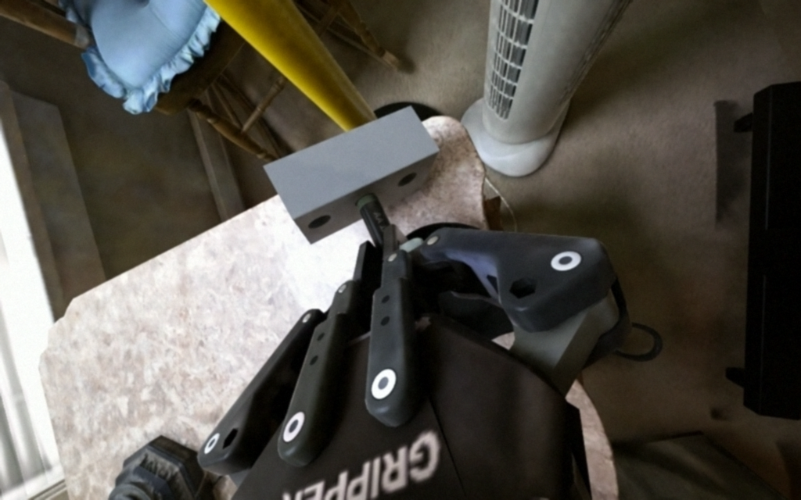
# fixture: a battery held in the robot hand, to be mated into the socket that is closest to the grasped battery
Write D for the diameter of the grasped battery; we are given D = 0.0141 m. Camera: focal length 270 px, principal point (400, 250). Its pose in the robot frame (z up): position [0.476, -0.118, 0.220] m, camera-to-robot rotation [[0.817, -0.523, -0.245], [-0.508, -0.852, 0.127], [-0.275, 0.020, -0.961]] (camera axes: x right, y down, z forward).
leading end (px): (366, 200)
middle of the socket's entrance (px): (365, 199)
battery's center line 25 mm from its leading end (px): (382, 232)
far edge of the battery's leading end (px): (369, 205)
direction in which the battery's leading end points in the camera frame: [-0.41, -0.84, 0.37]
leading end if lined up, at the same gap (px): (368, 204)
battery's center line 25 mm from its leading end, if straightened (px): (386, 234)
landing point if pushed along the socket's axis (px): (363, 195)

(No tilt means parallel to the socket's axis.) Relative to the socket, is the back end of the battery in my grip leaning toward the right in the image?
No

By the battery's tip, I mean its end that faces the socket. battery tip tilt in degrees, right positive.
5

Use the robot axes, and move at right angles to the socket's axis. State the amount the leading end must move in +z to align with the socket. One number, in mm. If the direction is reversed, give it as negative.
-7.6

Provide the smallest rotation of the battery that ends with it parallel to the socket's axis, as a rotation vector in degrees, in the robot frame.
[15, 0, 1]

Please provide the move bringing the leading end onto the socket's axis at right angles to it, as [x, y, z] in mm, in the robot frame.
[-2.7, 0.0, -7.6]

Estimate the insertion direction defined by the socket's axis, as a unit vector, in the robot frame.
[0.00, 1.00, 0.00]

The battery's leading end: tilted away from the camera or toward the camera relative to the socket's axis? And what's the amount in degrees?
away, 14°

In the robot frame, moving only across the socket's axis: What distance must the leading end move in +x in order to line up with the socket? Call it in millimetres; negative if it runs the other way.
-2.7

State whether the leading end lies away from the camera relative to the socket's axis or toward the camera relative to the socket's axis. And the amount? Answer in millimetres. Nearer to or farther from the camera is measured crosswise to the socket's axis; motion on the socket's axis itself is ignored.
toward, 8.1 mm

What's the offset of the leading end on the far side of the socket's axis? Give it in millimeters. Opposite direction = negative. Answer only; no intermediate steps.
-8.1
